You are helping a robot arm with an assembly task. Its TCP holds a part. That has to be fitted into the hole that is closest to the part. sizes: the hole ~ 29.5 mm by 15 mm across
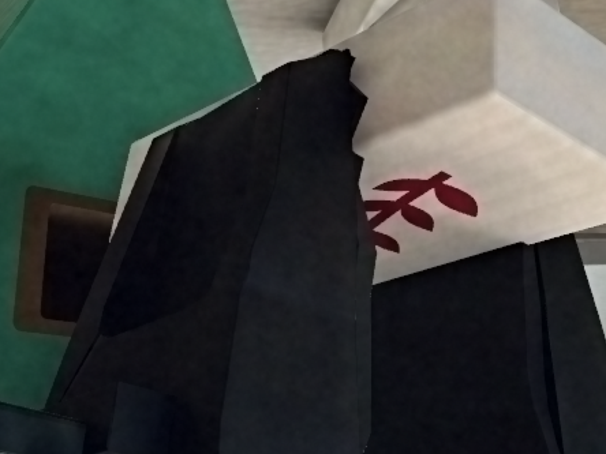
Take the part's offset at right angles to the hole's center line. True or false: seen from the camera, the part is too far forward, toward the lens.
False
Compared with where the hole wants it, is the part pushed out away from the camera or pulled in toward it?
Pushed out
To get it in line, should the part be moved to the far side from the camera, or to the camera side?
To the camera side, 2.0 mm.
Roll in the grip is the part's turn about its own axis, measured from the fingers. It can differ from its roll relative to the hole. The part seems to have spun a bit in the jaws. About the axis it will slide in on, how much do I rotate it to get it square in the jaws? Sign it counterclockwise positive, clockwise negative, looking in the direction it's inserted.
2°
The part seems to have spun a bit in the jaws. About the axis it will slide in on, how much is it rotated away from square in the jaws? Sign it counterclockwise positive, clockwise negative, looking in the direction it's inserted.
-2°
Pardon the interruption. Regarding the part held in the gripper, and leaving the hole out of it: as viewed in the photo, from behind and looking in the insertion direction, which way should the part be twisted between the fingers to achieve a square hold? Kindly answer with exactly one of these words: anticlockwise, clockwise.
anticlockwise
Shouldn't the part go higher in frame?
No
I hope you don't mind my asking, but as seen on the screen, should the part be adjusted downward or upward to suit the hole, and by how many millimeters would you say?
Downward, 1.9 mm
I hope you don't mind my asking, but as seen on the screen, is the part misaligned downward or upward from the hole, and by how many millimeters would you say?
Upward, 1.9 mm
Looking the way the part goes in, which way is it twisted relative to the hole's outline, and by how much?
Clockwise, 10°
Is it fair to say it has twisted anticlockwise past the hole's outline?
No
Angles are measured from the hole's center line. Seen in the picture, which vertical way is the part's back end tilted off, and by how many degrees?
Down, 2°
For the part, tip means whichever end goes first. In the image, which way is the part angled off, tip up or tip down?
Tip up
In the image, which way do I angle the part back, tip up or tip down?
Tip down
